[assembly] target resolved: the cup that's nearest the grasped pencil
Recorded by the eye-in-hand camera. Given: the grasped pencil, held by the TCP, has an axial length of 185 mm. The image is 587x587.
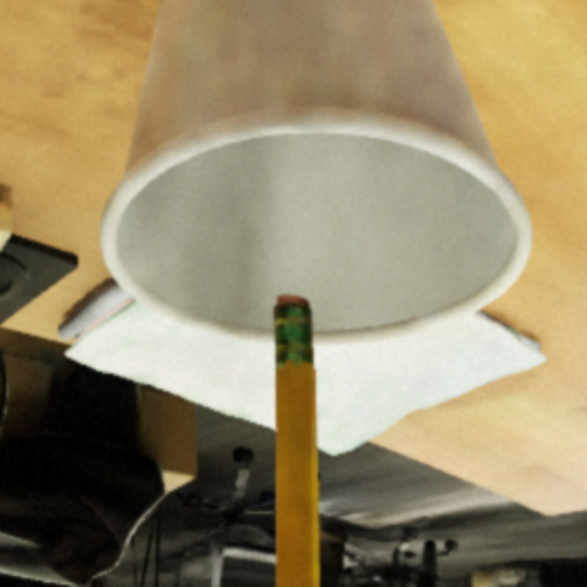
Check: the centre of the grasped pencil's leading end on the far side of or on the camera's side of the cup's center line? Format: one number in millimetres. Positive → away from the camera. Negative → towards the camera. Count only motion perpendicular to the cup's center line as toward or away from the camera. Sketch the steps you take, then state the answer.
Leading end at (292, 296), cup at (316, 257)
Gap along the axis ≈ 0.1 mm
Pushed straight in, it lands at (292, 295)
Its miss has a component of 38.3 px away from the camera
Scale that way ≈ 2.25 px/mm
Offset = 38.3 / 2.25 = 17.0 mm
So: 17.0
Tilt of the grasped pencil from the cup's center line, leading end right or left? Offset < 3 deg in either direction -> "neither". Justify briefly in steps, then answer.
Leading end at (292, 296)
50 mm back along its center line: (296, 504)
If it were straight, that would be at (297, 505)
The difference has a component of 0.4 px left
At about 4.79 px/mm, that's 0.4 / 4.79 = 0.1 mm
Its rear end leans asin(0.1 / 50) = 0° that way
So: neither
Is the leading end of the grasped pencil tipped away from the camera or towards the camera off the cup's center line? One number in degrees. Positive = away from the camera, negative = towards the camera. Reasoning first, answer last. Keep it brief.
If it were straight, the grasped pencil would be seen about 61° from end-on
It's seen about 60° from end-on
Its rear end leans 61 - 60 = 1° towards the camera, so its leading end points away from the camera
So: 1
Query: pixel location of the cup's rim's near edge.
(313, 133)
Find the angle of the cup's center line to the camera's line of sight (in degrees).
58 deg
